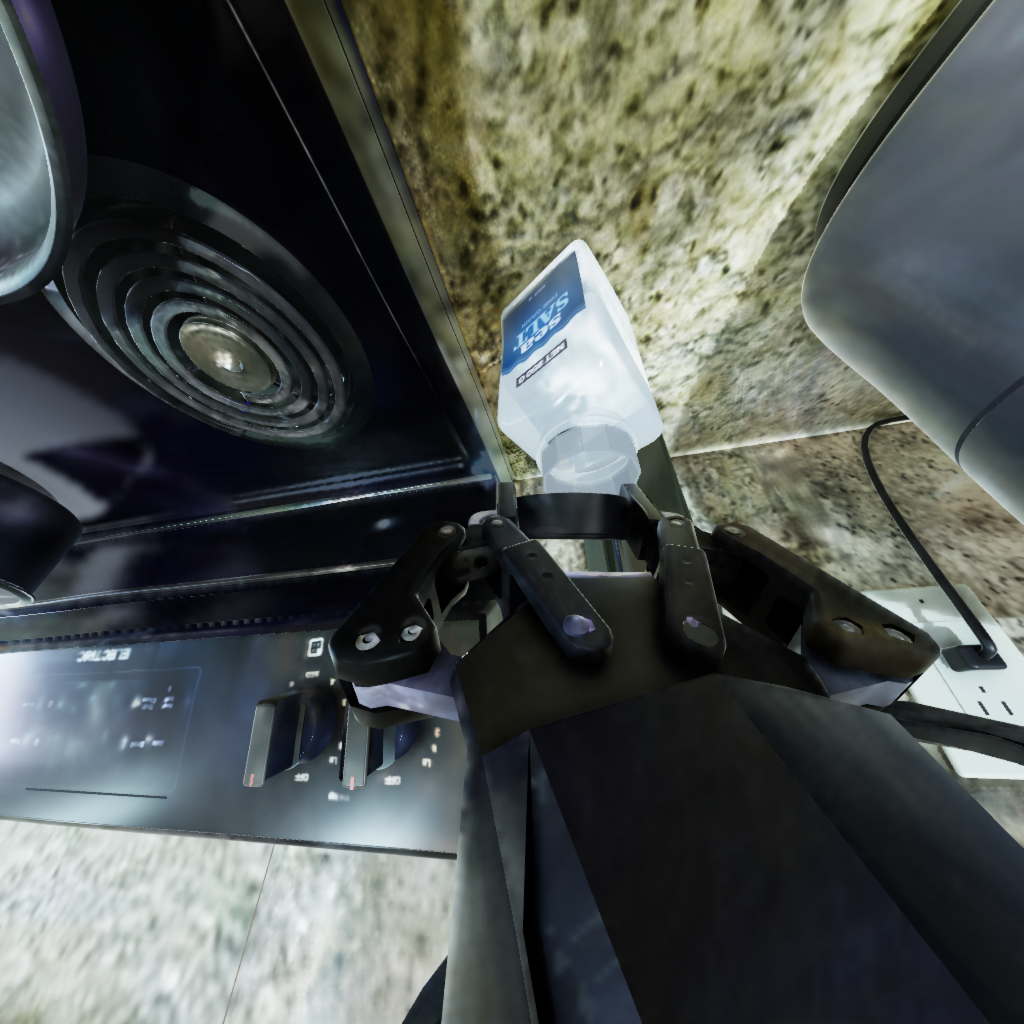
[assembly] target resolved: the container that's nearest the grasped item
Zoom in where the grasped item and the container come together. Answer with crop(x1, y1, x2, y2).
crop(450, 350, 710, 610)
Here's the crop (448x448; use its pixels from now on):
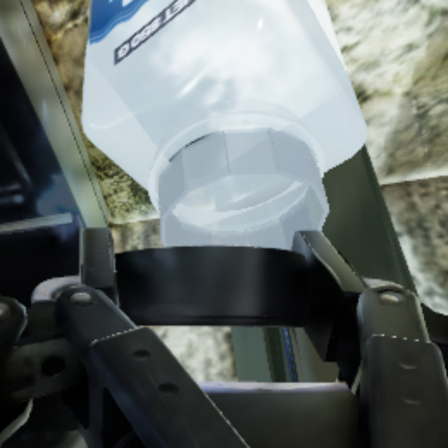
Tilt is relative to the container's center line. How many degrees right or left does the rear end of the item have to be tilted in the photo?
7° right.
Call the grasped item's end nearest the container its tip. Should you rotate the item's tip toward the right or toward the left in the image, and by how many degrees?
Toward the left, 7°
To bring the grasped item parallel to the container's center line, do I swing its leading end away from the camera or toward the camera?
away
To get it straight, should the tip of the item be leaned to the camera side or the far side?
Lean it 27° to the far side.
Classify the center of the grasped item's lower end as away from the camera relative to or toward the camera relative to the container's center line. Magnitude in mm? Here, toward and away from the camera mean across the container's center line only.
toward, 5 mm
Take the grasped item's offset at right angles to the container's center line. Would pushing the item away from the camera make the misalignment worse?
No
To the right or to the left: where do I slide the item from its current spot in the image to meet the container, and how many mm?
To the right, 12 mm
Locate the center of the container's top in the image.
(242, 227)
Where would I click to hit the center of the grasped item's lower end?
(204, 258)
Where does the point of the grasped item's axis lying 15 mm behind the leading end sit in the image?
(204, 311)
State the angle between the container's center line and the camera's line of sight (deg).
53 deg
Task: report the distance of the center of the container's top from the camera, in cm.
17.3 cm
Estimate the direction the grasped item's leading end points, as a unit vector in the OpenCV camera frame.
[0.01, -1.00, 0.08]
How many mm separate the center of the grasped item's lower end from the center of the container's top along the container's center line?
13 mm
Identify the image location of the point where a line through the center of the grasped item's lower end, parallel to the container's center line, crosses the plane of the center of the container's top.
(200, 222)
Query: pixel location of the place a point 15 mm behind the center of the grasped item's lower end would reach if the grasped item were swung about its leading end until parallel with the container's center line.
(209, 304)
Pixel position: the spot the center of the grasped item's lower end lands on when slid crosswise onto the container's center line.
(247, 262)
